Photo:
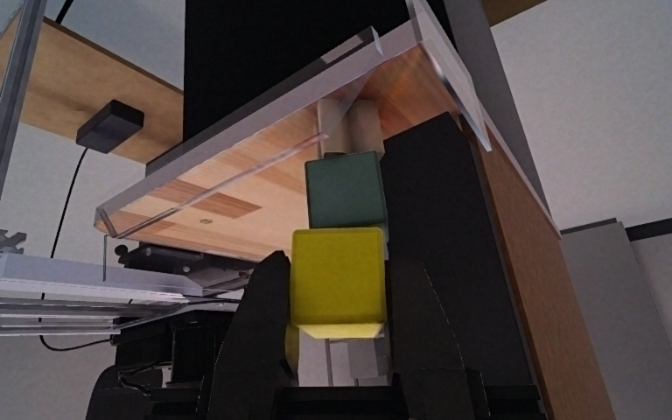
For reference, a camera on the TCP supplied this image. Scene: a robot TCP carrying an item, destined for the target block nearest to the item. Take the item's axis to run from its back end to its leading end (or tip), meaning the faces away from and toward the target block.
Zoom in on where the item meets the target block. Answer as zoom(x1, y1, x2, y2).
zoom(220, 190, 430, 400)
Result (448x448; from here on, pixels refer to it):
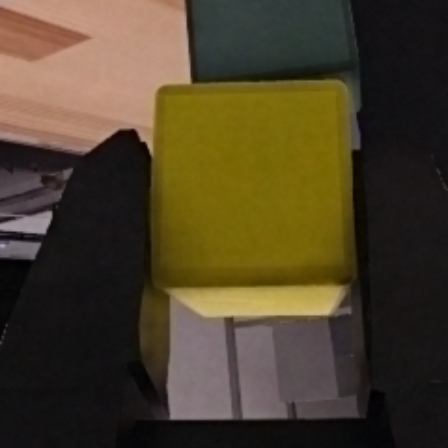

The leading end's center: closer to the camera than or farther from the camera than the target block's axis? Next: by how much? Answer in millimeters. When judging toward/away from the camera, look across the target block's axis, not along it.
2.4 mm closer

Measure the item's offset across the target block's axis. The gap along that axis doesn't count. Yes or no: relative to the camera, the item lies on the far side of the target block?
No

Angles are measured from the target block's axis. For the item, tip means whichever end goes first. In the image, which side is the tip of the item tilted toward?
Right

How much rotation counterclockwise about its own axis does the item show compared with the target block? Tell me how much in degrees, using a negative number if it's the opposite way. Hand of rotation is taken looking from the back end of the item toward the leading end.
-5.2

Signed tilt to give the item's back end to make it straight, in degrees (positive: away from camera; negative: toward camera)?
+1.6°

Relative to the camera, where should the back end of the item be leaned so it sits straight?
Away from the camera

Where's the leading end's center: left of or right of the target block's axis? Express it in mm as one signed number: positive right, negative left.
-5.2

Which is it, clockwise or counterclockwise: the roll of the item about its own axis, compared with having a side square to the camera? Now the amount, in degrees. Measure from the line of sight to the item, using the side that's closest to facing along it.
2.1 degrees counterclockwise
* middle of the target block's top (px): (283, 103)
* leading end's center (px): (258, 134)
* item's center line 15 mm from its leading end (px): (259, 218)
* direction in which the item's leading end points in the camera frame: [-0.01, -0.92, 0.38]
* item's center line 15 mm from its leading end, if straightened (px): (267, 218)
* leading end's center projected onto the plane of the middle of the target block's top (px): (254, 102)
